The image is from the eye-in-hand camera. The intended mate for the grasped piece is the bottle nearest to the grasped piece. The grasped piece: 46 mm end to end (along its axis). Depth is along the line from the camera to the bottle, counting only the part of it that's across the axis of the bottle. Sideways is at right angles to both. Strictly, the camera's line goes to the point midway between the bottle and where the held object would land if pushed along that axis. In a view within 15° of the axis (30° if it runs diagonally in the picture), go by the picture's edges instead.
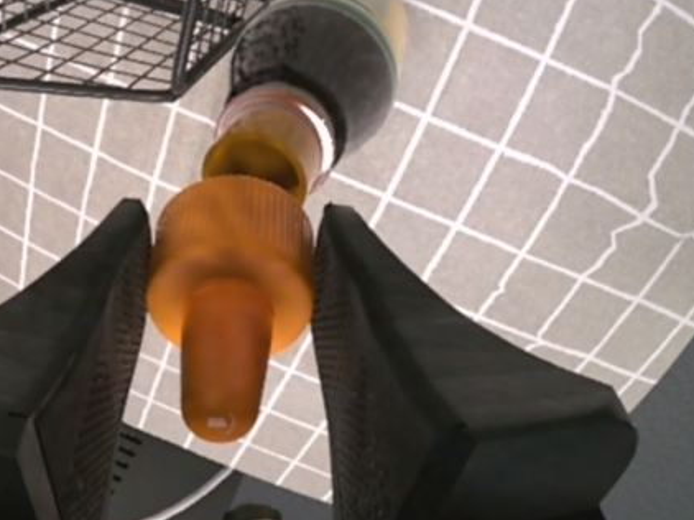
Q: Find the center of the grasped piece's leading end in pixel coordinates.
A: (234, 241)

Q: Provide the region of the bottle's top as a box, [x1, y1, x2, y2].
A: [200, 131, 307, 228]

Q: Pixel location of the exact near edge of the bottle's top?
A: (276, 139)

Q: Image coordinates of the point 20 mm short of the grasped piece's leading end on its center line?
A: (227, 311)

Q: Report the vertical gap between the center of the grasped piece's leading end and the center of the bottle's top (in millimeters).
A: 21

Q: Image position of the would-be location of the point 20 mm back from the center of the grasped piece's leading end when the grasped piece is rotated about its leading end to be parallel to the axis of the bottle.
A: (199, 304)

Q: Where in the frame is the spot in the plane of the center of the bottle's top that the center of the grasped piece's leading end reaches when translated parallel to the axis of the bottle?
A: (261, 191)

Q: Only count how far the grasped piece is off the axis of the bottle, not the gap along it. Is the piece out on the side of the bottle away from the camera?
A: Yes

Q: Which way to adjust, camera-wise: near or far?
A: Near.

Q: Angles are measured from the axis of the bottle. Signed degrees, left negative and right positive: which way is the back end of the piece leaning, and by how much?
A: +14°

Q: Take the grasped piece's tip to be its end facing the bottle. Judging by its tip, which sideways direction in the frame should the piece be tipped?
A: Right

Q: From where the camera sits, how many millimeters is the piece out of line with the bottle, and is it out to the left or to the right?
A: 3 mm, to the right

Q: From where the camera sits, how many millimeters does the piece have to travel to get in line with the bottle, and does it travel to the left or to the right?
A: 3 mm, to the left

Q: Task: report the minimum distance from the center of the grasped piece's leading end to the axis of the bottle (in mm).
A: 3
